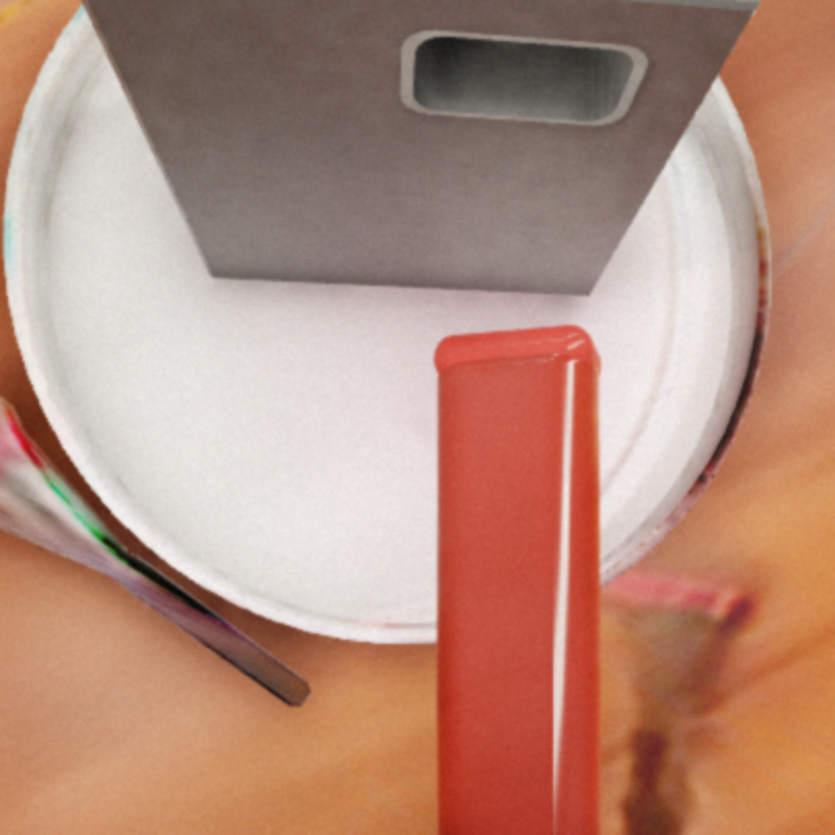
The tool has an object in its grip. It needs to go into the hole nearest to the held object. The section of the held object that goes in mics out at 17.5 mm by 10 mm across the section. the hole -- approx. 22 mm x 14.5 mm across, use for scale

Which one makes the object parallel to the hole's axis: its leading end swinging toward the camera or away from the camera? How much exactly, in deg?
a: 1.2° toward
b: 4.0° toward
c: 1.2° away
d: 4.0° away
b
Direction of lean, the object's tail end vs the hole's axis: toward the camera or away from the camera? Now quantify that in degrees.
toward, 4.0°
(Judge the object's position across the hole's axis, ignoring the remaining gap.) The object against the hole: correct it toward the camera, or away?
toward the camera
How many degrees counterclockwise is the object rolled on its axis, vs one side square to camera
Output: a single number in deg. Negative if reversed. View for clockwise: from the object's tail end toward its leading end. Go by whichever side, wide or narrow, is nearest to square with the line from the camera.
13.7
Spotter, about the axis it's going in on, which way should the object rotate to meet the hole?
Clockwise
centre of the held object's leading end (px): (518, 339)
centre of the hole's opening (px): (520, 81)
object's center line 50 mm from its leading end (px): (518, 798)
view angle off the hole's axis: 62.9°
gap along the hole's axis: 25.1 mm
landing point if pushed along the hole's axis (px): (519, 104)
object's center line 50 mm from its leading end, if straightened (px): (515, 795)
